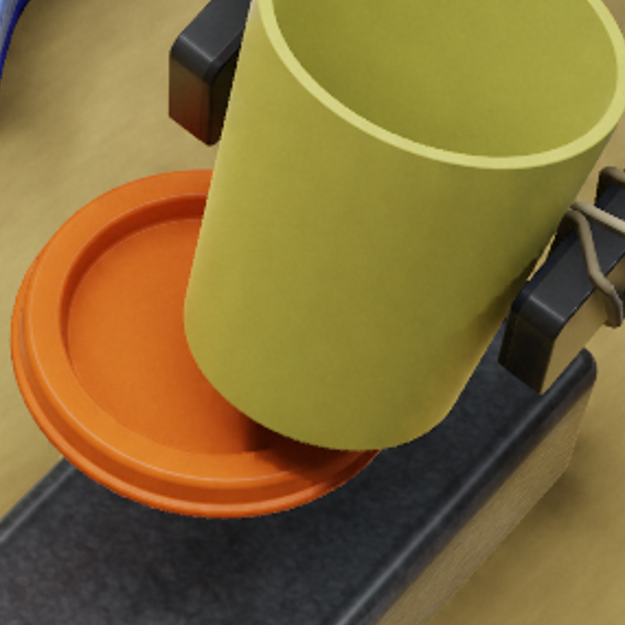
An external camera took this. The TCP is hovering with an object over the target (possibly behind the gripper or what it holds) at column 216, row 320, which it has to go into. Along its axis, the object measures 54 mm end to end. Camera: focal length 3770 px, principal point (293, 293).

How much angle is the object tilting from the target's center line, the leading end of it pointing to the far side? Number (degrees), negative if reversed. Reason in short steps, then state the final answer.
Leading end at (322, 344)
50 mm back along its center line: (436, 53)
If it were straight, that would be at (374, 100)
The difference has a component of 65.7 px to the far side
At about 6.79 px/mm, that's 65.7 / 6.79 = 9.7 mm
Its tail end leans asin(9.7 / 50) = 11° that way, so its leading end points to the near side
=> -11

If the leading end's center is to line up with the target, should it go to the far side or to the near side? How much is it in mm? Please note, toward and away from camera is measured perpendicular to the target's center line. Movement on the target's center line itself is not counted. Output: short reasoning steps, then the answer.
Leading end at (322, 344), target at (216, 320)
Gap along the axis ≈ 7.8 mm
Pushed straight in, it lands at (314, 378)
Its miss has a component of 37.9 px to the near side
Scale that way ≈ 6.5 px/mm
Offset = 37.9 / 6.5 = 5.8 mm
=> 5.8 mm to the far side

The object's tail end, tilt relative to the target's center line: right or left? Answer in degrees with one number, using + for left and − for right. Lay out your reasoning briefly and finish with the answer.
Leading end at (322, 344)
50 mm back along its center line: (436, 53)
If it were straight, that would be at (374, 100)
The difference has a component of 53.1 px right
At about 8.7 px/mm, that's 53.1 / 8.7 = 6.1 mm
Its tail end leans asin(6.1 / 50) = 7° that way, so its leading end points left
=> -7
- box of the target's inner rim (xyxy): [63, 197, 370, 452]
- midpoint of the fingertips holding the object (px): (340, 229)
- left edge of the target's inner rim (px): (63, 291)
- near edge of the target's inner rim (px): (189, 449)
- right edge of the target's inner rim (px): (369, 350)
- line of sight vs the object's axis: 46 degrees
